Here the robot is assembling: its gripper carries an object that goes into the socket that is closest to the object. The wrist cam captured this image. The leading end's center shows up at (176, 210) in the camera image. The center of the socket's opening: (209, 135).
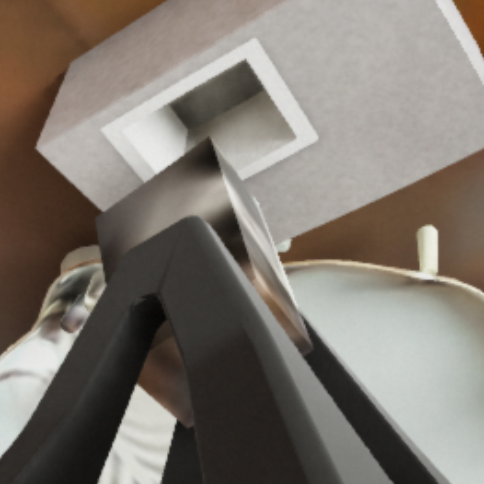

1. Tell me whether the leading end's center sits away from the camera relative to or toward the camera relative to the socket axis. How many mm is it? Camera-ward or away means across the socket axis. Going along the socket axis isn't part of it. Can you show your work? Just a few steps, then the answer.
Leading end at (176, 210), socket at (209, 135)
Gap along the axis ≈ 16.6 mm
Pushed straight in, it lands at (186, 152)
Its miss has a component of 20.6 px away from the camera
Scale that way ≈ 3.83 px/mm
Offset = 20.6 / 3.83 = 5.4 mm
Answer: Away, 5.4 mm
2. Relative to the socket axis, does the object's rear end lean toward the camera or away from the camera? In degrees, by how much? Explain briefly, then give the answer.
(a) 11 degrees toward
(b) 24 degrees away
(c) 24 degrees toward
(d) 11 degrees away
Leading end at (176, 210)
10 mm back along its center line: (182, 243)
If it were straight, that would be at (170, 251)
The difference has a component of 7.3 px toward the camera
At about 3.78 px/mm, that's 7.3 / 3.78 = 1.9 mm
Its rear end leans asin(1.9 / 10) = 11° that way, so its leading end points away from the camera
Answer: a
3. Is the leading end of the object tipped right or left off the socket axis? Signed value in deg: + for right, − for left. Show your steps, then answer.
Leading end at (176, 210)
10 mm back along its center line: (182, 243)
If it were straight, that would be at (170, 251)
The difference has a component of 10.9 px right
At about 5.79 px/mm, that's 10.9 / 5.79 = 1.9 mm
Its rear end leans asin(1.9 / 10) = 11° that way, so its leading end points left
Answer: -11
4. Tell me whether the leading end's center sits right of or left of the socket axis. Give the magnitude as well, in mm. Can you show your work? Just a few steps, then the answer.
Leading end at (176, 210), socket at (209, 135)
Gap along the axis ≈ 16.6 mm
Pushed straight in, it lands at (186, 152)
Its miss has a component of 20.9 px left
Scale that way ≈ 5.01 px/mm
Offset = 20.9 / 5.01 = 4.2 mm
Answer: Left, 4.2 mm
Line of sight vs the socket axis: 39 degrees
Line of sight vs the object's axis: 36 degrees
